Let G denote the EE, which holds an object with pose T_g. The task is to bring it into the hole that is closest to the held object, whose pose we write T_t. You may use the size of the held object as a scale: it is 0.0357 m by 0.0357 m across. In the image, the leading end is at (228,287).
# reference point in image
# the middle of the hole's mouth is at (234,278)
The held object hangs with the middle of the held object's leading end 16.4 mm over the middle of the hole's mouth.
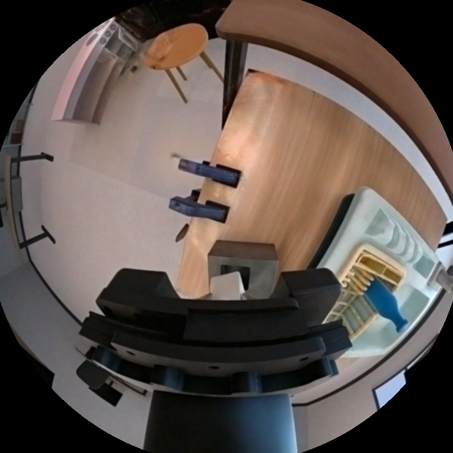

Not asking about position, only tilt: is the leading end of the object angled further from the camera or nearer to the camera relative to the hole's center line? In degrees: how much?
14° further
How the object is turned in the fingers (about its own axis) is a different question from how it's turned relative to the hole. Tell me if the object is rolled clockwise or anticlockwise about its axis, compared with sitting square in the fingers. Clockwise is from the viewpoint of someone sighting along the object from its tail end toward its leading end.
anticlockwise
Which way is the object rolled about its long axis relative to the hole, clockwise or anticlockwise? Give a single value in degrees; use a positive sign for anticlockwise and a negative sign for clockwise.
17
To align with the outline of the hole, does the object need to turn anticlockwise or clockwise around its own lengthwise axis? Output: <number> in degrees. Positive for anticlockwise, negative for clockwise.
-17
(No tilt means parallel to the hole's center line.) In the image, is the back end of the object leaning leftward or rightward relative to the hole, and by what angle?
Rightward, 7°
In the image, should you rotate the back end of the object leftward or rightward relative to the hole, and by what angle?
Leftward, 7°
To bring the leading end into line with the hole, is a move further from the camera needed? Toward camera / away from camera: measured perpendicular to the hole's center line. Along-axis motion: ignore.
no
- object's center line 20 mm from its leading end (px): (228,294)
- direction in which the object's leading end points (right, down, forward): [0.00, -0.08, 1.00]
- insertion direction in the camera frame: [0.17, -0.29, 0.94]
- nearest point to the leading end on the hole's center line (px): (233,285)
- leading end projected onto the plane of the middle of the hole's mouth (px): (230,279)
